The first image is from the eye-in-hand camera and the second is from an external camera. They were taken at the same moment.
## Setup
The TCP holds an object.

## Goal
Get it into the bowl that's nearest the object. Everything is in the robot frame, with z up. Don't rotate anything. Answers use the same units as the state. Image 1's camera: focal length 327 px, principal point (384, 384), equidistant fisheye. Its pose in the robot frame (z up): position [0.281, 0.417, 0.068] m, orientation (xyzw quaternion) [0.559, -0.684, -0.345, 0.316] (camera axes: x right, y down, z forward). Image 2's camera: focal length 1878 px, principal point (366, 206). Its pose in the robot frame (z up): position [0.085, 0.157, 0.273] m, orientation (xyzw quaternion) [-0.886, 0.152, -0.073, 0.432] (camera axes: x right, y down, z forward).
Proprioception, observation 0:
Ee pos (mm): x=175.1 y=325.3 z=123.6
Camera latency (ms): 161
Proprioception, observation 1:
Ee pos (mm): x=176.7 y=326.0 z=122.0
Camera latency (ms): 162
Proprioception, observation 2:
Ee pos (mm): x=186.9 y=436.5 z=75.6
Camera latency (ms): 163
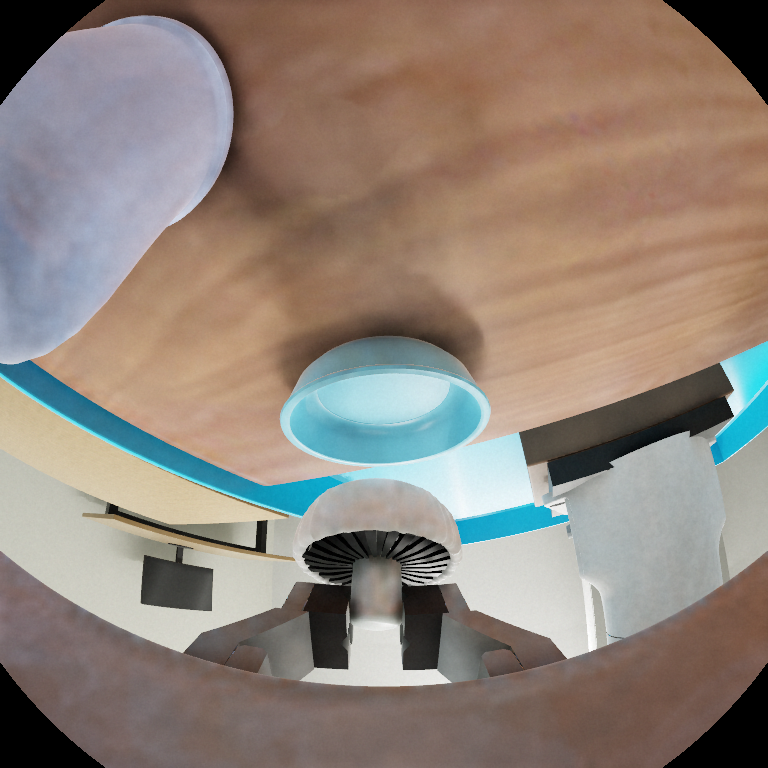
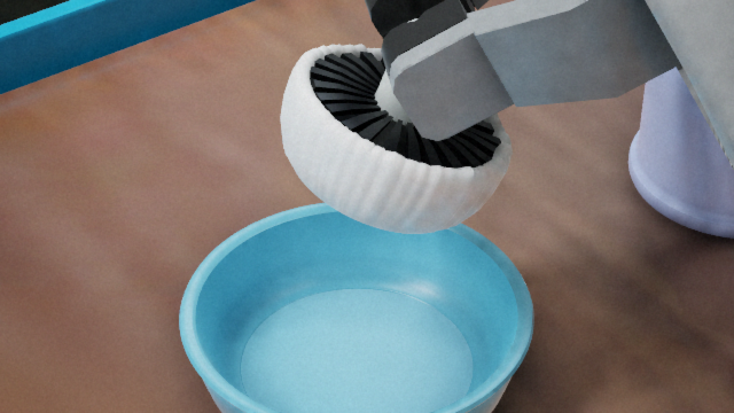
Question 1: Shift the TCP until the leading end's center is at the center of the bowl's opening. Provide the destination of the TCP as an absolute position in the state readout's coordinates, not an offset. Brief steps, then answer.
Now at x=186.9 y=436.5 z=75.6
Move by x=-4.2 y=-3.1 z=-28.8
x: 186.9 - 4.2 = 182.7
y: 436.5 - 3.1 = 433.4
z: 75.6 - 28.8 = 46.8
Answer: x=182.7 y=433.4 z=46.8
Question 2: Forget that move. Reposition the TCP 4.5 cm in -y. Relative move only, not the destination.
x=0.0 y=-45.0 z=0.0
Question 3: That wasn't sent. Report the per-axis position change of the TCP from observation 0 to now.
x=11.8 y=111.2 z=-48.0
